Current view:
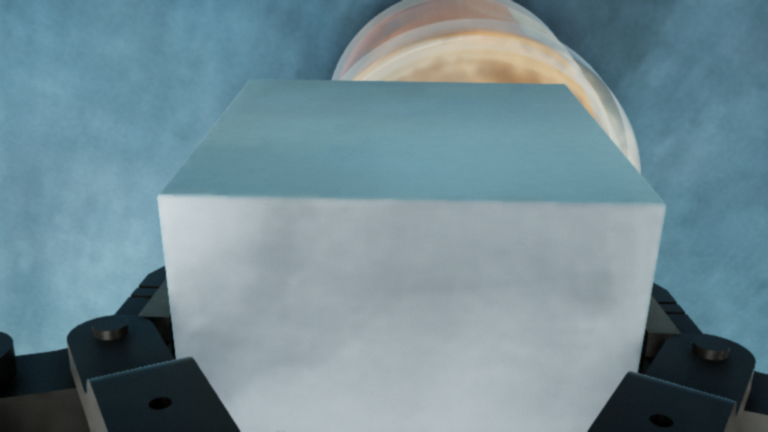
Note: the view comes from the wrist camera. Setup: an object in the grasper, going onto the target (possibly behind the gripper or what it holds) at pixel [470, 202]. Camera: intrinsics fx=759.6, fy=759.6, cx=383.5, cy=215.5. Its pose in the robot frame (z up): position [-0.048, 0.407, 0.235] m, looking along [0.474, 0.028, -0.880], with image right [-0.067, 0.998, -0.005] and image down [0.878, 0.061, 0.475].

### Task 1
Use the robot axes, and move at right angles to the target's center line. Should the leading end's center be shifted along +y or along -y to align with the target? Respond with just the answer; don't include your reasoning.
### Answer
+y
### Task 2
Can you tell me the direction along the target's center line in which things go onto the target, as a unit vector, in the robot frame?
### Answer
[0.00, 0.00, -1.00]
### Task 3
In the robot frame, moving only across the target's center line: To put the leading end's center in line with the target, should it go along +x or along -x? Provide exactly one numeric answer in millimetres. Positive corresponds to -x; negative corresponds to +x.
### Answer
+1
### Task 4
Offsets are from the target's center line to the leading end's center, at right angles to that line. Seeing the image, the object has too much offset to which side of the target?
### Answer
The left
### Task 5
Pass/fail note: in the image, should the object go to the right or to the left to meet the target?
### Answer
To the right
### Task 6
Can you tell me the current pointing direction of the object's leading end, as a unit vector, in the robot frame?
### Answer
[0.09, 0.02, -1.00]
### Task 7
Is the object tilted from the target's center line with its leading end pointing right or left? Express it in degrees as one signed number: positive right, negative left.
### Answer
0
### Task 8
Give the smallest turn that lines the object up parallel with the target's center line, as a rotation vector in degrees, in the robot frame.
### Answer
[-1, 5, 0]
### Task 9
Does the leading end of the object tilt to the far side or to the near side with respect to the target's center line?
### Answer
Far side
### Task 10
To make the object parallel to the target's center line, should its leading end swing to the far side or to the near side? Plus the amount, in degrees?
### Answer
Near side, 5°
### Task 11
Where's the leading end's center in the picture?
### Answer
[403, 225]
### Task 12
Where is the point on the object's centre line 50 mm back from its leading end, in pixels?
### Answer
[404, 339]
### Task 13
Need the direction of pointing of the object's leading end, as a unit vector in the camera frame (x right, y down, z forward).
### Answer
[0.02, -0.40, 0.92]
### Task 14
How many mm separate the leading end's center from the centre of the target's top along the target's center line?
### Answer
11 mm
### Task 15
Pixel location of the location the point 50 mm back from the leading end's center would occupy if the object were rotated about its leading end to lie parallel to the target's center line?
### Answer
[408, 359]
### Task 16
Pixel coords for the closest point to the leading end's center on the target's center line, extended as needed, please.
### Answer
[474, 224]
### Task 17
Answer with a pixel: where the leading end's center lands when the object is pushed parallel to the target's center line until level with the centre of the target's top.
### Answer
[403, 203]
